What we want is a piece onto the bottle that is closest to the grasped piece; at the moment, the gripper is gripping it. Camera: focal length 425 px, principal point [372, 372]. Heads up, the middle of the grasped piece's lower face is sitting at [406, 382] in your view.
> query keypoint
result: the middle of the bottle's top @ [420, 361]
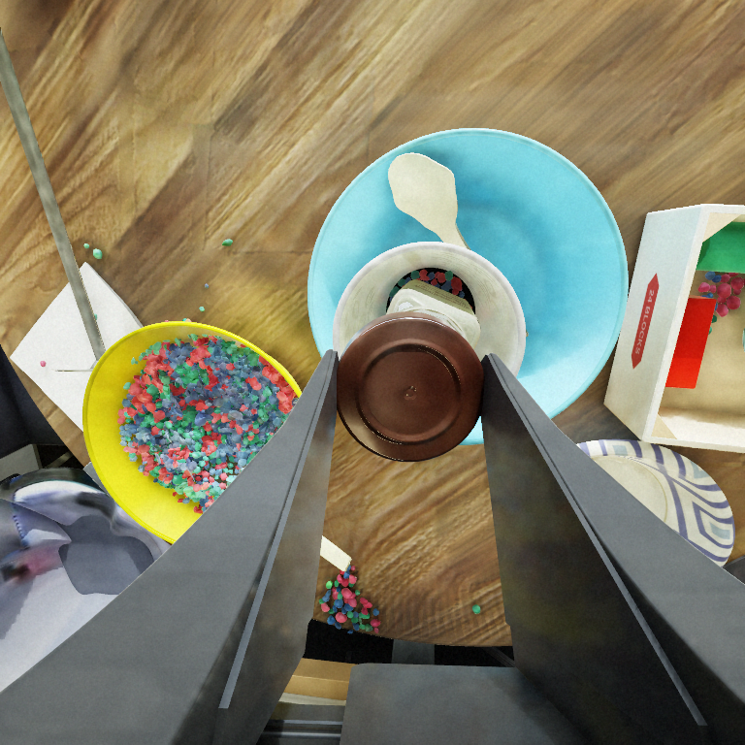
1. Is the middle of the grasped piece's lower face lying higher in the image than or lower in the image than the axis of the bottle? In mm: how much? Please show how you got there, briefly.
Leading end at [406, 382], bottle at [420, 361]
Gap along the axis ≈ 34.5 mm
Pushed straight on, it lands at [413, 356]
Its miss has a component of 5.4 px up in the image
Scale that way ≈ 2.46 px/mm
Offset = 5.4 / 2.46 = 2.2 mm
Answer: higher, 2.2 mm

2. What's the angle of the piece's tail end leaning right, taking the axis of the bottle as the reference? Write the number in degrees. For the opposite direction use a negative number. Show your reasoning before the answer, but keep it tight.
Leading end at [406, 382]
10 mm back along its center line: [409, 391]
If it were straight, that would be at [404, 392]
The difference has a component of 4.7 px right
At about 3.4 px/mm, that's 4.7 / 3.4 = 1.4 mm
Its tail end leans asin(1.4 / 10) = 8° that way, so its leading end points left
Answer: 8

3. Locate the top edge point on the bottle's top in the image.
[421, 312]

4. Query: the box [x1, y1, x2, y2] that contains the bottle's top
[371, 312, 470, 407]

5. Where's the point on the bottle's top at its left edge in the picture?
[371, 360]

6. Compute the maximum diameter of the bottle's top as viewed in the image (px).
99 px

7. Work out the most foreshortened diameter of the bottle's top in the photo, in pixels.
94 px

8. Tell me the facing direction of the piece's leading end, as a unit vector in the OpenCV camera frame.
[0.01, -0.25, 0.97]

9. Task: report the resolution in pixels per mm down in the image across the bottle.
2.5

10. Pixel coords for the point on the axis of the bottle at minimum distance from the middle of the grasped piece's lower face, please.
[415, 389]

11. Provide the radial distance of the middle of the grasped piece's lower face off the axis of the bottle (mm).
3.5 mm
